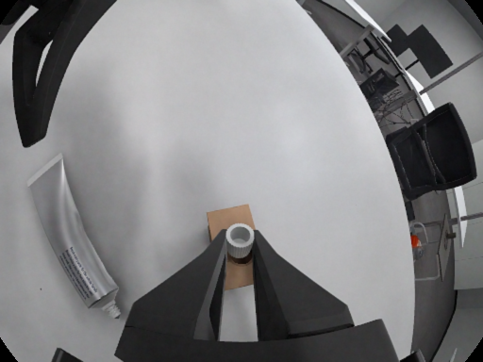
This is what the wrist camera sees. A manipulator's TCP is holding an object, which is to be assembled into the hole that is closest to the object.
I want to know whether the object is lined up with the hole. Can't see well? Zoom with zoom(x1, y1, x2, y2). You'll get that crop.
zoom(190, 200, 290, 300)
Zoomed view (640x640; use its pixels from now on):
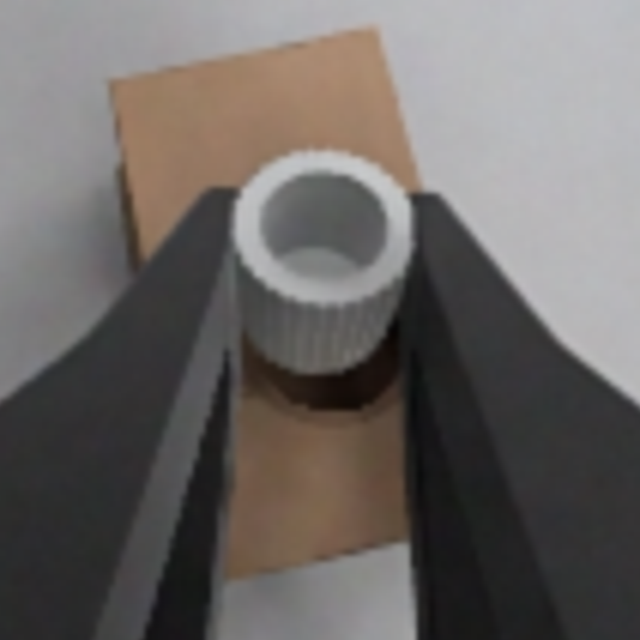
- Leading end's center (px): (313, 311)
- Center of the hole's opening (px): (332, 333)
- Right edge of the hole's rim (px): (412, 333)
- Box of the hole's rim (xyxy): [252, 257, 411, 411]
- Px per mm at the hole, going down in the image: 9.4
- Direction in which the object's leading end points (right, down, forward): [-0.07, 0.73, 0.68]

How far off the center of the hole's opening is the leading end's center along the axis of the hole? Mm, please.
Unclear from nearly end-on: about 4 to 19 mm. A look from the side would settle it.
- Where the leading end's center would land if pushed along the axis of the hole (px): (311, 328)

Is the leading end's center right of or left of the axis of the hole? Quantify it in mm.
2 mm left

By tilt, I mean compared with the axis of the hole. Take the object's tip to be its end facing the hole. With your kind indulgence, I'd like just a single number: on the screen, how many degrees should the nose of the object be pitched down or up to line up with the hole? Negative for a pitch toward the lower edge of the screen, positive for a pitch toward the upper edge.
+17.8°

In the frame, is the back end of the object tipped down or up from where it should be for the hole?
up
